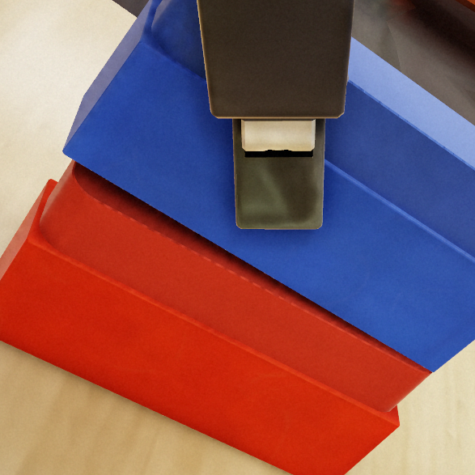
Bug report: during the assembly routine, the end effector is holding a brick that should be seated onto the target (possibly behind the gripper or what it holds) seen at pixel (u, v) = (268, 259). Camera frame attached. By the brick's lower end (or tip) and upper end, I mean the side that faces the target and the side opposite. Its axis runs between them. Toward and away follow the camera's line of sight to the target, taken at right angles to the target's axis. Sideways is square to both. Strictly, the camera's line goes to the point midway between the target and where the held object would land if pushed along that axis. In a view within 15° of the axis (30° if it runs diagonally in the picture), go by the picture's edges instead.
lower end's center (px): (264, 238)
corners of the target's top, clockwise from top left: (85, 129), (427, 318), (440, 383), (66, 185)
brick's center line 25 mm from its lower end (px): (319, 180)
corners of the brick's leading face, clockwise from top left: (83, 94), (422, 304), (434, 374), (61, 153)
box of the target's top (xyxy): [66, 129, 440, 383]
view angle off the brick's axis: 60 deg
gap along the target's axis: 4 mm
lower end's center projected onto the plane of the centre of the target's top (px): (257, 247)
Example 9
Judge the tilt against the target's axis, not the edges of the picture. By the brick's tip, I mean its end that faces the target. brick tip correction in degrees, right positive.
3
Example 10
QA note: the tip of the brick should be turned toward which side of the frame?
Right
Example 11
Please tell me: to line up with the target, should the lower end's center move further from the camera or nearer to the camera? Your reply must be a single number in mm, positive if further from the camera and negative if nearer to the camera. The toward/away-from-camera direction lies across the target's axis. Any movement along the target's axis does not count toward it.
-2
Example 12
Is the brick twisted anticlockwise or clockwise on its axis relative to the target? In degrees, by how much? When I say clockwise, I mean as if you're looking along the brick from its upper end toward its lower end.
0 deg
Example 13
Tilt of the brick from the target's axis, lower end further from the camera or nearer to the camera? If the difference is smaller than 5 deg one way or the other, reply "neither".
neither
